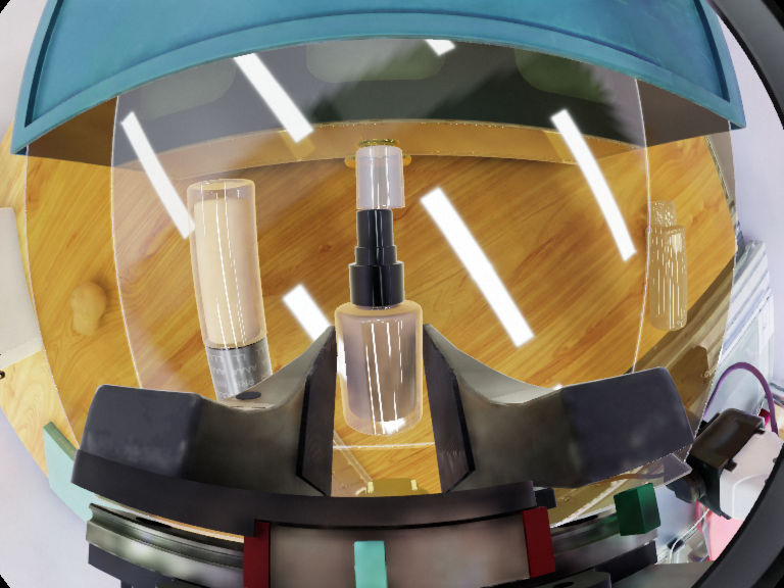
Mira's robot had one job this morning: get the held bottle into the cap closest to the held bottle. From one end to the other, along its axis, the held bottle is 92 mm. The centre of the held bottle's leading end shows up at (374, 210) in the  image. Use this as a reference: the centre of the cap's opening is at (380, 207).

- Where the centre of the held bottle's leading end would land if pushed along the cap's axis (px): (374, 208)
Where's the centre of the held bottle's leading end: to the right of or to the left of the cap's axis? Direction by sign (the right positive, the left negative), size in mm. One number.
-3
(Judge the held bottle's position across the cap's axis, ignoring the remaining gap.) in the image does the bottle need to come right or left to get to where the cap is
right
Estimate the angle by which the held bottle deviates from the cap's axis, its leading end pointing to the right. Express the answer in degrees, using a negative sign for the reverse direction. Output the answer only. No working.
0
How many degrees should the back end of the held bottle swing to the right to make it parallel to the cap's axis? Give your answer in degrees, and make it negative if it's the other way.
0
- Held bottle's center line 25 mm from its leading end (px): (376, 271)
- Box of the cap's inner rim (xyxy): [359, 206, 402, 209]
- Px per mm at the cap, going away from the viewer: 0.1
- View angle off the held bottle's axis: 86 deg
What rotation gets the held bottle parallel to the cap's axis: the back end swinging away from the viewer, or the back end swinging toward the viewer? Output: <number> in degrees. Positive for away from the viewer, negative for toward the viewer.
1
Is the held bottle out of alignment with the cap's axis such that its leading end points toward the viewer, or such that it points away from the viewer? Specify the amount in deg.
Away, 1 deg
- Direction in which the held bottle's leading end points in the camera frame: [-0.03, -0.98, -0.18]
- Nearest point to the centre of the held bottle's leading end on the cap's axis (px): (380, 209)
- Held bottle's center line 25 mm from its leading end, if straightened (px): (376, 270)
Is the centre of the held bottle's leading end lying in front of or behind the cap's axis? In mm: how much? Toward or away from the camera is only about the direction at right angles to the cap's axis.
Can't tell exactly from this view: somewhere between 16 mm in front and 13 mm behind. A closer look or another angle would help.
